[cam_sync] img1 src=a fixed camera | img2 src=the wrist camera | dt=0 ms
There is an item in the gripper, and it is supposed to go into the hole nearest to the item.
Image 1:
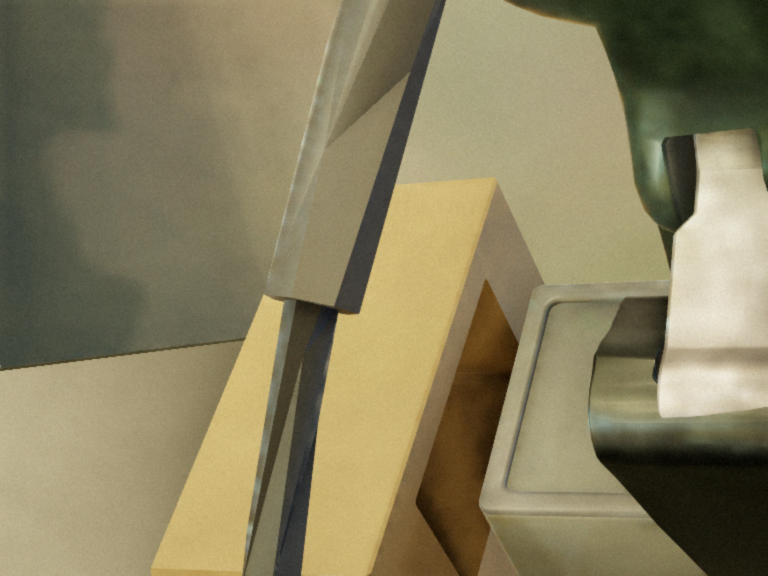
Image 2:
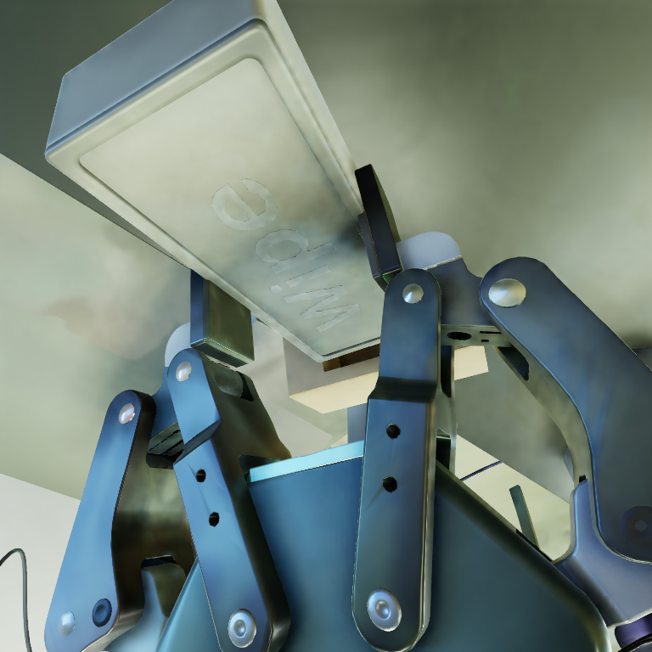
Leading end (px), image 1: (528, 435)
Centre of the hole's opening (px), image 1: (478, 433)
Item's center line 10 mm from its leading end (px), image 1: (581, 435)
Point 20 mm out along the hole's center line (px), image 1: (582, 433)
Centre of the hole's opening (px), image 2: (369, 328)
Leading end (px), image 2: (363, 319)
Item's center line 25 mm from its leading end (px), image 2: (342, 293)
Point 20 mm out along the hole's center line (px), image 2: (355, 311)
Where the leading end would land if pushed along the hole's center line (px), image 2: (369, 327)
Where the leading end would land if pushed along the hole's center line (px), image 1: (479, 435)

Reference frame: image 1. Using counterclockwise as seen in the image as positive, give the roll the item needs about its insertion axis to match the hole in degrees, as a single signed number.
-2

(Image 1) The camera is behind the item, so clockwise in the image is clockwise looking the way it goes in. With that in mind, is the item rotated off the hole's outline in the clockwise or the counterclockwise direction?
It's rotated off in the counterclockwise direction.

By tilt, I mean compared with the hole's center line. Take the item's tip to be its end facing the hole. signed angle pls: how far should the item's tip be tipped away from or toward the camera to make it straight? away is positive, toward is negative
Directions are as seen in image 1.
+2°
